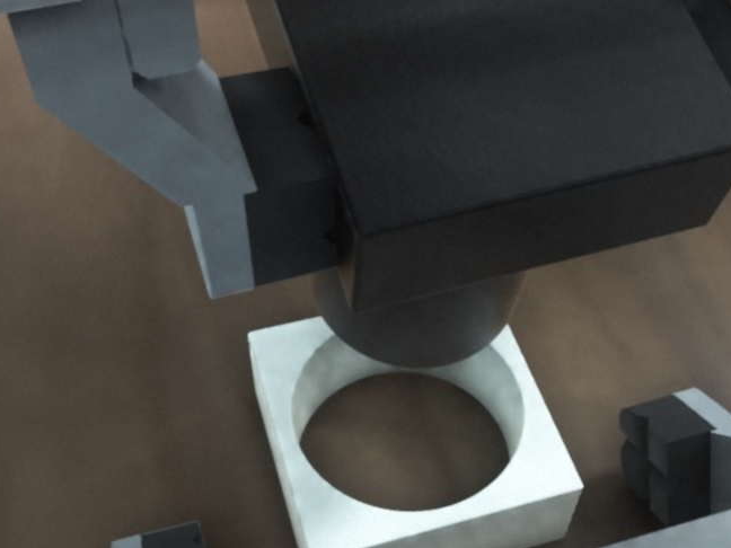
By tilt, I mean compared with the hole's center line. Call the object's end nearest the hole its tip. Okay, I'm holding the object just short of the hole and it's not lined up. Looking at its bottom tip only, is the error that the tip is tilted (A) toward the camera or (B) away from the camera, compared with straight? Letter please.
B
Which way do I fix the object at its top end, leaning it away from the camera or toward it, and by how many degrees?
Away from the camera, 10.3°
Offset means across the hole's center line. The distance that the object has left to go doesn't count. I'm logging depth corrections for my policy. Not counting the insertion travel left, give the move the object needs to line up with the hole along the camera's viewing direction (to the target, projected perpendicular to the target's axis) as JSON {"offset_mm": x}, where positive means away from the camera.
{"offset_mm": -14.4}
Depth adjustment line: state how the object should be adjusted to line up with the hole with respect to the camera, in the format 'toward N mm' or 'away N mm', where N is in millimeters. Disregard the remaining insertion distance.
toward 14.4 mm
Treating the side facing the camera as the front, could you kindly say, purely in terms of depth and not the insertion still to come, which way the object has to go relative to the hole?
Toward the front
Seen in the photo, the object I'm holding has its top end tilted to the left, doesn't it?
No
